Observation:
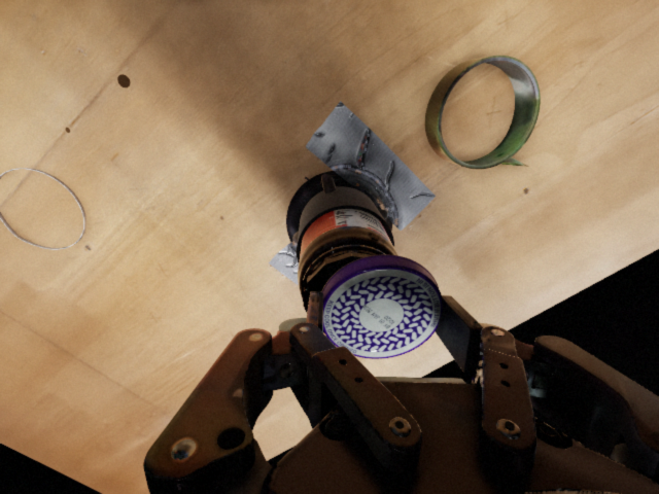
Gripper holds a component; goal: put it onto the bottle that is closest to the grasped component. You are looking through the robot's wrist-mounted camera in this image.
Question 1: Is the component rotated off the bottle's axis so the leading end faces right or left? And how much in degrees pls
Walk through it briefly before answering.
Leading end at (378, 305)
10 mm back along its center line: (381, 317)
If it were straight, that would be at (382, 316)
The difference has a component of 0.5 px left
At about 1.9 px/mm, that's 0.5 / 1.9 = 0.3 mm
Its tail end leans asin(0.3 / 10) = 2° that way, so its leading end points right
Answer: right, 2°
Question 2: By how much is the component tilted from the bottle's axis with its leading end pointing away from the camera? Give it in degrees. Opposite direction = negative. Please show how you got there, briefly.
If it were straight, the component would be seen about 37° from end-on
It's seen about 41° from end-on
Its tail end leans 41 - 37 = 4° farther from the camera, so its leading end points closer to the camera
Answer: -4
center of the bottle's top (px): (354, 301)
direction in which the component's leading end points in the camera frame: [-0.01, -0.49, 0.87]
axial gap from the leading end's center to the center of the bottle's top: 9.2 mm
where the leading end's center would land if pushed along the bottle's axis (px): (376, 296)
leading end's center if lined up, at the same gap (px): (355, 311)
